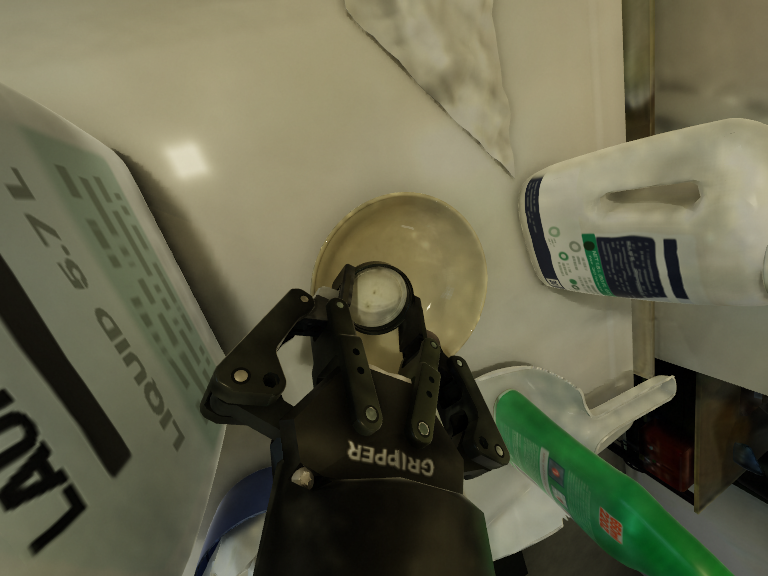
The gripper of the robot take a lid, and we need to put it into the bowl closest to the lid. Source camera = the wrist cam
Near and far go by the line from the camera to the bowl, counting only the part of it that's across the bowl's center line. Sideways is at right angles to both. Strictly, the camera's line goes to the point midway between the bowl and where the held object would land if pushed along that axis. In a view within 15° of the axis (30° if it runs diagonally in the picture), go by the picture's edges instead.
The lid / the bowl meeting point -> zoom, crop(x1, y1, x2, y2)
crop(150, 70, 570, 490)
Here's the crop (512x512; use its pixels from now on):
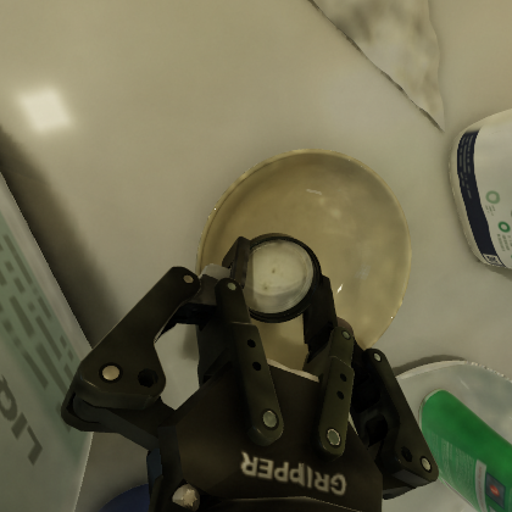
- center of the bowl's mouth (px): (315, 270)
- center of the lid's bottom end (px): (273, 274)
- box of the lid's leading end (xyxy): [229, 232, 314, 314]
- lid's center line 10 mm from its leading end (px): (277, 279)
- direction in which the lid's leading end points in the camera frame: [-0.24, -0.26, 0.94]
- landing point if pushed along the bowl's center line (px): (270, 272)
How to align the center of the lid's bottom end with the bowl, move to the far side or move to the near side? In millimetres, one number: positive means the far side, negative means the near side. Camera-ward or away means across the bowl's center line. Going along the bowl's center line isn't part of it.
25.0
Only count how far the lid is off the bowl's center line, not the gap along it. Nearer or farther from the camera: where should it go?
farther
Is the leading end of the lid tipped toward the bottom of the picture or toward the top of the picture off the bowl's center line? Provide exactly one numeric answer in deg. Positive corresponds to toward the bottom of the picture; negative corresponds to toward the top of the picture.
-6
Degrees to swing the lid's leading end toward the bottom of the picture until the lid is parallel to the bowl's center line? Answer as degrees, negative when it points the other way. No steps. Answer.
6
